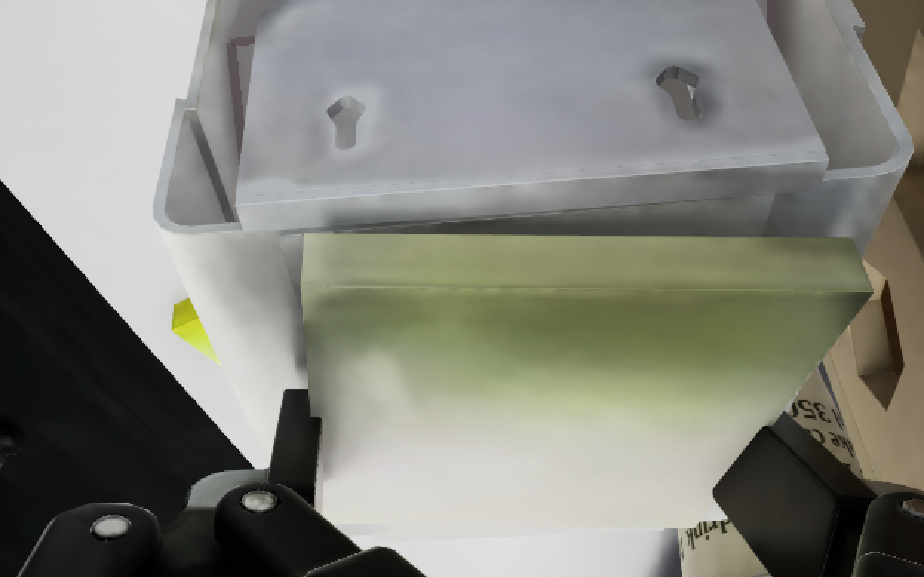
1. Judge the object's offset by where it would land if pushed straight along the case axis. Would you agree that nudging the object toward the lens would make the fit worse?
Yes

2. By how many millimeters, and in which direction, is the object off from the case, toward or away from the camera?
17.1 mm toward the camera

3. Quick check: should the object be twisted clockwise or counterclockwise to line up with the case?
counterclockwise

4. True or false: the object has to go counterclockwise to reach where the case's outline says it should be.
True.
